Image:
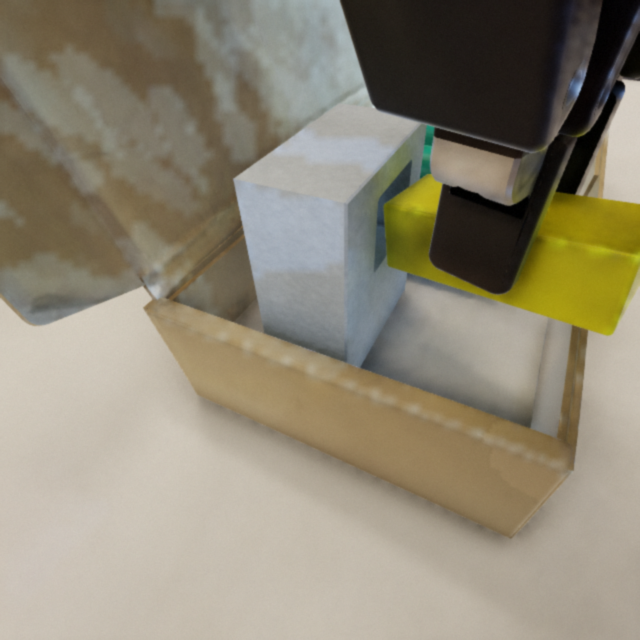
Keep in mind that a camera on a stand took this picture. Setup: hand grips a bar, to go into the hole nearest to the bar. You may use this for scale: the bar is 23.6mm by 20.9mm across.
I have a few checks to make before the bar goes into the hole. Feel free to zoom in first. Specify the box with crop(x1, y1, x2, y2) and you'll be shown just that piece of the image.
crop(290, 30, 640, 380)
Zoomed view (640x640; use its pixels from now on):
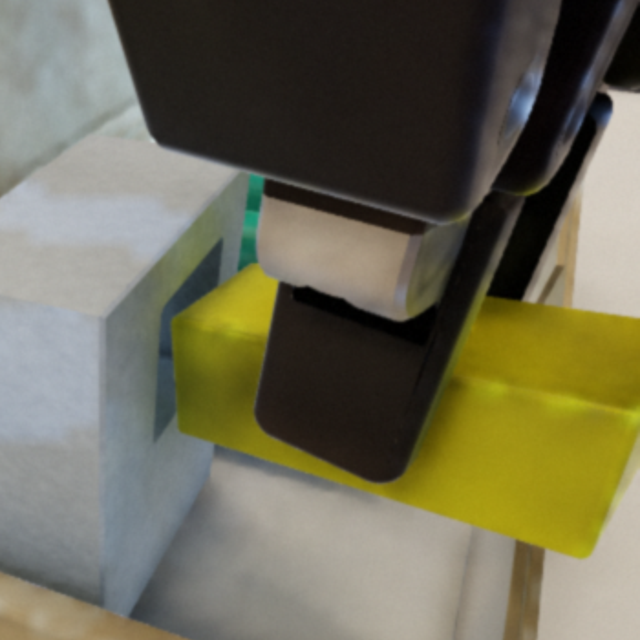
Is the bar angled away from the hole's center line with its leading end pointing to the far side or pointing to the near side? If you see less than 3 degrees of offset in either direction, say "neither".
Far side
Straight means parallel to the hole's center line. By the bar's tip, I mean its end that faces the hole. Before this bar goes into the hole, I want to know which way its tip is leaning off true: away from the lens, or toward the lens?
Away from the lens
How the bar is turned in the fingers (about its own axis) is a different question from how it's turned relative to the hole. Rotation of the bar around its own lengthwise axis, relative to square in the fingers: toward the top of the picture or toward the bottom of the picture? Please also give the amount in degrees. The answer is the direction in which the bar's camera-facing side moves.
0 degrees
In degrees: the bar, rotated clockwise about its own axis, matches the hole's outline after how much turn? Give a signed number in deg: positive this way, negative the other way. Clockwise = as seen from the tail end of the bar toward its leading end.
0
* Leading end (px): [212, 347]
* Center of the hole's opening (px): [188, 340]
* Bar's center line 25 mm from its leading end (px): [357, 380]
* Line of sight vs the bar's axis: 60 degrees
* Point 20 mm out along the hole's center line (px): [306, 366]
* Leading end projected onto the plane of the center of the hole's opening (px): [188, 342]
